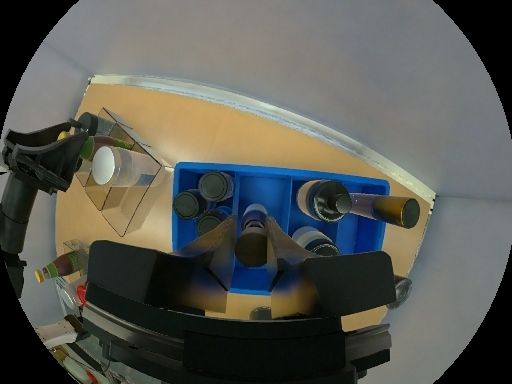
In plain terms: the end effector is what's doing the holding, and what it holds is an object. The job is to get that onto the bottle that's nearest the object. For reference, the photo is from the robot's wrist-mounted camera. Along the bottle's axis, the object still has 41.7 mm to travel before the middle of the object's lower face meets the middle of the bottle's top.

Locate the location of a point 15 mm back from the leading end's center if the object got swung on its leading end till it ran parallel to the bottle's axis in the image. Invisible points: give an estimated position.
[253, 249]
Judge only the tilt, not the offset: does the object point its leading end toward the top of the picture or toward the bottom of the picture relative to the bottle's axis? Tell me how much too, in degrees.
0°
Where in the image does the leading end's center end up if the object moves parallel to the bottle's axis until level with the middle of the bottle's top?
[254, 230]
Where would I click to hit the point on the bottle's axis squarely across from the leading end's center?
[254, 246]
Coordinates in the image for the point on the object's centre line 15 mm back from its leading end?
[253, 249]
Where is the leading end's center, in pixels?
[254, 243]
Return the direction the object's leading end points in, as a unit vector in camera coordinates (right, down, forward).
[0.02, -0.03, 1.00]
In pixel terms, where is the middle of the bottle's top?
[254, 233]
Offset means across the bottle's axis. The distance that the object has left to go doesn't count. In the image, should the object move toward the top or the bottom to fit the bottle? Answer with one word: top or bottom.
bottom
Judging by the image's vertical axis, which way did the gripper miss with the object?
Up
